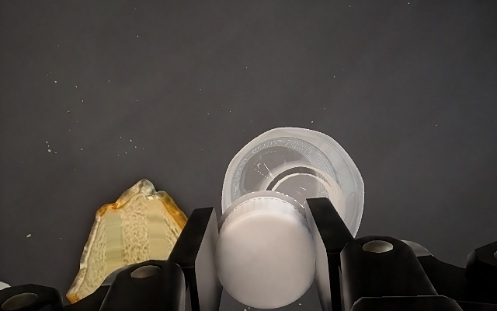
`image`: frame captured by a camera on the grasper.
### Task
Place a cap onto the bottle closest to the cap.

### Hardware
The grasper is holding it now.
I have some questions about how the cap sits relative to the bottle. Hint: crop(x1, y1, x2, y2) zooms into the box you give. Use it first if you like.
crop(140, 41, 410, 311)
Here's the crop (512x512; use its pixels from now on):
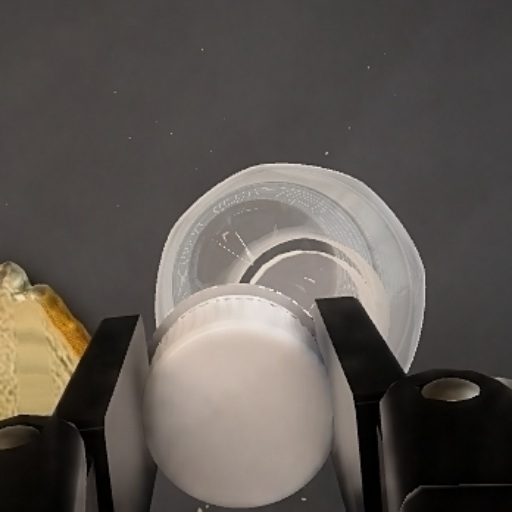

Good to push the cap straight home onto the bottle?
No. Tilt the cap's tail end 10.6° up in the image, pivoting on its leading end. Move the cap 13 mm right and 6 mm up in the image. Then guide it straight on.

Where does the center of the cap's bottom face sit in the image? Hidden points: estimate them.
x=238, y=373

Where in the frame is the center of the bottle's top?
x=310, y=316

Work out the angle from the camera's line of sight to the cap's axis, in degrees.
19.8°

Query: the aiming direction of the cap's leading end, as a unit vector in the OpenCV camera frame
[0.03, -0.16, 0.99]

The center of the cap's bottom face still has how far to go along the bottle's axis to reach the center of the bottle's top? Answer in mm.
Hard to tell from nearly end-on: roughly 18 to 33 mm. A look from the side would settle it.

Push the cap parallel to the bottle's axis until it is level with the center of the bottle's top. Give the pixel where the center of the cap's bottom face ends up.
x=236, y=354

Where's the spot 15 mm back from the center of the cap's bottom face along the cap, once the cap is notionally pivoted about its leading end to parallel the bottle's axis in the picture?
x=240, y=392
